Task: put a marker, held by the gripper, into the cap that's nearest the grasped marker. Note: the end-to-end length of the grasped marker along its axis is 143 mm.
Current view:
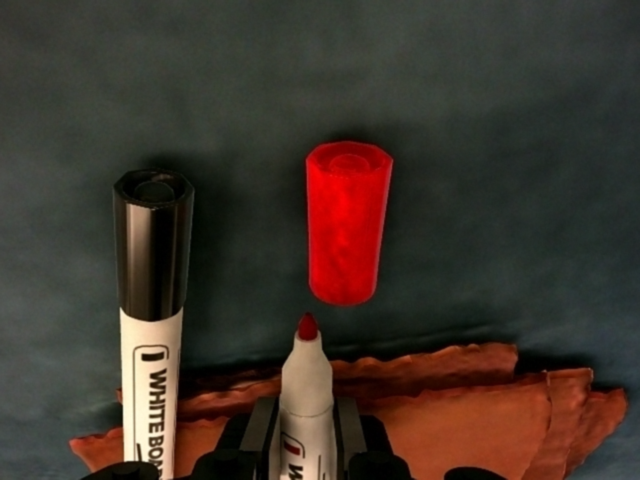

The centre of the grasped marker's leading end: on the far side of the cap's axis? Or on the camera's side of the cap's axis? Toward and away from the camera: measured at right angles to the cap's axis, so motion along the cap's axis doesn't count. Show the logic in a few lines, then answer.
Leading end at [308, 314], cap at [342, 285]
Gap along the axis ≈ 11.0 mm
Pushed straight in, it lands at [308, 277]
Its miss has a component of 6.4 px away from the camera
Scale that way ≈ 2.69 px/mm
Offset = 6.4 / 2.69 = 2.4 mm
=> Far side
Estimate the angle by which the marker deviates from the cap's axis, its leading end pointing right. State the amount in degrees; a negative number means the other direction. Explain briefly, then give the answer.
Leading end at [308, 314]
50 mm back along its center line: [305, 463]
If it were straight, that would be at [306, 446]
The difference has a component of 0.5 px left
At about 3.51 px/mm, that's 0.5 / 3.51 = 0.1 mm
Its back end leans asin(0.1 / 50) = 0° that way
=> 0
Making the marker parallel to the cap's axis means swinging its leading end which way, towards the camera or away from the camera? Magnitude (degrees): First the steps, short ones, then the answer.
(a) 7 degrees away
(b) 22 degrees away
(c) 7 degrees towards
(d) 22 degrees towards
Leading end at [308, 314]
50 mm back along its center line: [305, 463]
If it were straight, that would be at [306, 446]
The difference has a component of 18.2 px towards the camera
At about 3.08 px/mm, that's 18.2 / 3.08 = 5.9 mm
Its back end leans asin(5.9 / 50) = 7° that way, so its leading end points away from the camera
=> c
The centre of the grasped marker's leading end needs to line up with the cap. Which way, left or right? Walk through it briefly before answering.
Leading end at [308, 314], cap at [342, 285]
Gap along the axis ≈ 11.0 mm
Pushed straight in, it lands at [308, 277]
Its miss has a component of 34.1 px left
Scale that way ≈ 4.42 px/mm
Offset = 34.1 / 4.42 = 7.7 mm
=> Right
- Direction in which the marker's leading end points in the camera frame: [0.03, -0.90, -0.44]
